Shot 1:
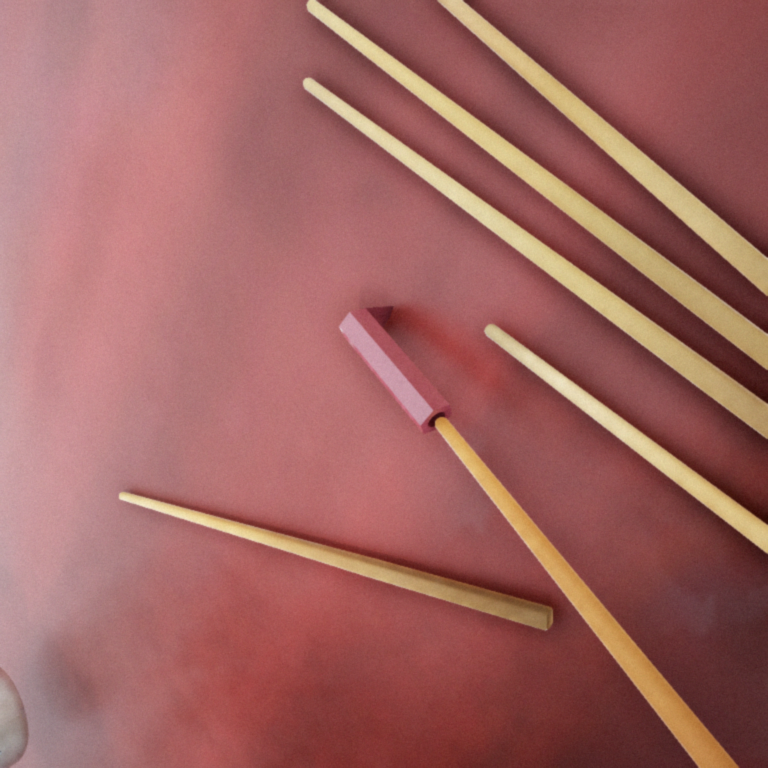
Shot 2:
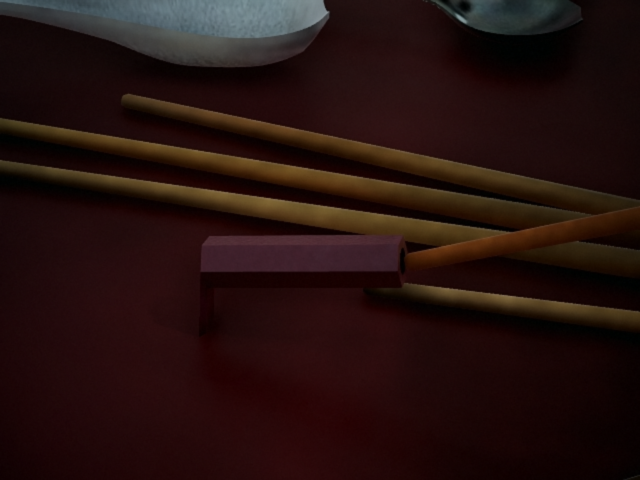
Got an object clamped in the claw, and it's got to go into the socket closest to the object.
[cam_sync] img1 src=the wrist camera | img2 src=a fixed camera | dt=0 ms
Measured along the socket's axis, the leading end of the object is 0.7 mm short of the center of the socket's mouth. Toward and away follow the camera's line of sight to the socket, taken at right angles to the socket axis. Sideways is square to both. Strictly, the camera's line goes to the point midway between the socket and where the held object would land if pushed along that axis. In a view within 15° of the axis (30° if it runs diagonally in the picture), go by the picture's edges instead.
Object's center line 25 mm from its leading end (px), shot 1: (485, 478)
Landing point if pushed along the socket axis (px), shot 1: (438, 419)
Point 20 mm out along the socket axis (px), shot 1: (477, 467)
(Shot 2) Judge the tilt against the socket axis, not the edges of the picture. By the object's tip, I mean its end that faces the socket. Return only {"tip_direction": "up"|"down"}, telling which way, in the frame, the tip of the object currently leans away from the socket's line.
{"tip_direction": "down"}
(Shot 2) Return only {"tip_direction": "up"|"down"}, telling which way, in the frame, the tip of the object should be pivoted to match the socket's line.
{"tip_direction": "up"}
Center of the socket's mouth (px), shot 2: (402, 261)
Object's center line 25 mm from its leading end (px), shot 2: (509, 243)
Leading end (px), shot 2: (405, 263)
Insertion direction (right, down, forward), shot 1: [-0.54, -0.66, 0.52]
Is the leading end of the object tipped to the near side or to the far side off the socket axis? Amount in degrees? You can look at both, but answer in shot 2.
Far side, 1°
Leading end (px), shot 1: (439, 420)
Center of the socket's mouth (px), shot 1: (436, 419)
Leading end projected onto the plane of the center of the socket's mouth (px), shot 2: (403, 263)
